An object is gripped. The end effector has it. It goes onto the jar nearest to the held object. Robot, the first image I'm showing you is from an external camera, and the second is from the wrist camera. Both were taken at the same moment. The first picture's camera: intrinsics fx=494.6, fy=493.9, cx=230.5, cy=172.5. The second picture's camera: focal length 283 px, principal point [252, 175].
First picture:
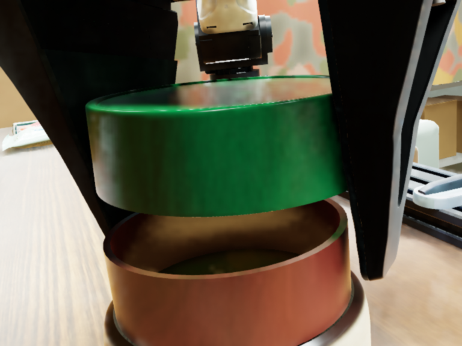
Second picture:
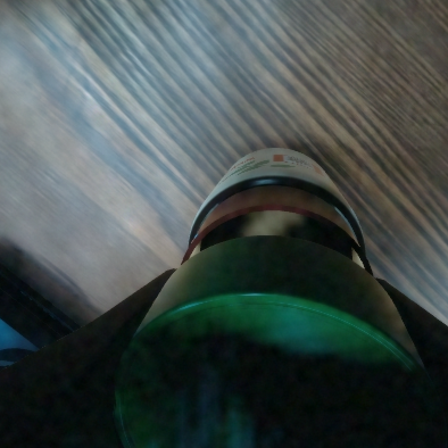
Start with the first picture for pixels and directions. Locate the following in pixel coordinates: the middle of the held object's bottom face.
[232, 170]
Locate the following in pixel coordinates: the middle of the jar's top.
[224, 222]
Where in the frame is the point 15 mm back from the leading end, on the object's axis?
[227, 111]
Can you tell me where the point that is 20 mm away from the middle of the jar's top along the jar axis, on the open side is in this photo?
[215, 142]
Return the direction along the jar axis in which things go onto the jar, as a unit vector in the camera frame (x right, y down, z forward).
[0.11, 0.96, 0.26]
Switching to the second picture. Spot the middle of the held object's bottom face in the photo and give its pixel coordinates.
[272, 349]
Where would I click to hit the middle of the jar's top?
[273, 297]
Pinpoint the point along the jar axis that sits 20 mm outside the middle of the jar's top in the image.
[271, 355]
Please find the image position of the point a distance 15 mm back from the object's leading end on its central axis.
[269, 407]
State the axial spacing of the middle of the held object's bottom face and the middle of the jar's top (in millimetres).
11.1
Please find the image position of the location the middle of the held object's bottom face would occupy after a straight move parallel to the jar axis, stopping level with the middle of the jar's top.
[273, 318]
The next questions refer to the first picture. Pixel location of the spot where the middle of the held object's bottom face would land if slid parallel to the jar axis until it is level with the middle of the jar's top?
[236, 211]
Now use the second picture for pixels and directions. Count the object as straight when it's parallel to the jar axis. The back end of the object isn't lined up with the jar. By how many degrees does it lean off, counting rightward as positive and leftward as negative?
-2°
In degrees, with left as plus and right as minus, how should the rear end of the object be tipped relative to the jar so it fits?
-2°
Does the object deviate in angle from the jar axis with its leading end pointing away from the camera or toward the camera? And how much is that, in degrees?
1° toward
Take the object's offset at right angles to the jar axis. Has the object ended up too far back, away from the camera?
Yes
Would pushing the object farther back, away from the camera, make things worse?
Yes
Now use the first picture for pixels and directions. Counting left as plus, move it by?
3.3 mm
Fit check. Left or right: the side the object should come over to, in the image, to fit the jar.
Left
